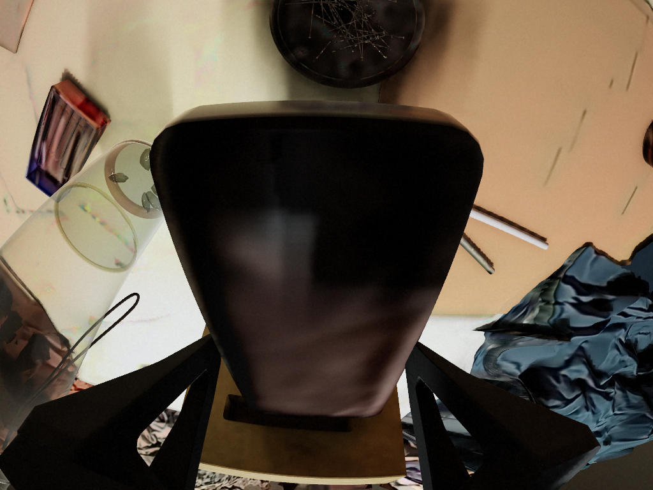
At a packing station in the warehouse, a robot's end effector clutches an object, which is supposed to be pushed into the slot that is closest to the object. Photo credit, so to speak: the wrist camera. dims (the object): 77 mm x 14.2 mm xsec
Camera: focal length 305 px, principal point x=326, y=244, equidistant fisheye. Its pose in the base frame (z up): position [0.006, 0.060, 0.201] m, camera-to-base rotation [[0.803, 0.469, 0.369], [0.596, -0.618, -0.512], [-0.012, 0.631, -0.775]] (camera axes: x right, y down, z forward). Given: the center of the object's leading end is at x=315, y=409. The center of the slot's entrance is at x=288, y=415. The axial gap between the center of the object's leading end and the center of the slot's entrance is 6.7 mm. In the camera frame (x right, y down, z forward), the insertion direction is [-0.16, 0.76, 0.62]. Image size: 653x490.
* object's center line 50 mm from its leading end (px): x=315, y=375
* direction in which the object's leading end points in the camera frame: [-0.03, 0.77, 0.64]
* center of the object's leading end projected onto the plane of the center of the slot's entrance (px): x=314, y=412
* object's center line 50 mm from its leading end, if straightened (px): x=329, y=374
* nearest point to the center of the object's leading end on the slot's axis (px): x=289, y=411
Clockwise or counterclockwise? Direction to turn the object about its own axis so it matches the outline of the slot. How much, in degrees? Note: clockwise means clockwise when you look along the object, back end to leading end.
clockwise, 1 deg
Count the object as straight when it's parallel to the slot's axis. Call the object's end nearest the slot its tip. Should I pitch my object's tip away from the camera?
No.
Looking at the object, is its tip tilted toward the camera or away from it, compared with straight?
away
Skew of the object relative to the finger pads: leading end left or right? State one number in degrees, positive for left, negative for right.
-1
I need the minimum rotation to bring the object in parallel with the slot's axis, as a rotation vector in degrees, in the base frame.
[-1, 0, -8]
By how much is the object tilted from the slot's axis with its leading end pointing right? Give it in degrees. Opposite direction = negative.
7
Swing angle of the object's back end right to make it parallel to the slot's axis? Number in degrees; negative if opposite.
7
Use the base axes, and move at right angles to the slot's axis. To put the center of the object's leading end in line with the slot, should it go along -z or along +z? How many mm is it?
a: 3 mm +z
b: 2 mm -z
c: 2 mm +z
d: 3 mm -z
a
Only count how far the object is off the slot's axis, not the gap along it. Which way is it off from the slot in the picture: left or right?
Right
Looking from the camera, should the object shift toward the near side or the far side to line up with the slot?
Near side
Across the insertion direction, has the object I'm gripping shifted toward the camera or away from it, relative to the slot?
It has shifted away from the camera.
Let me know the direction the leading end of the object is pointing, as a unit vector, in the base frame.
[0.58, -0.82, -0.01]
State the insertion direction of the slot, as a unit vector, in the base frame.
[0.46, -0.89, 0.00]
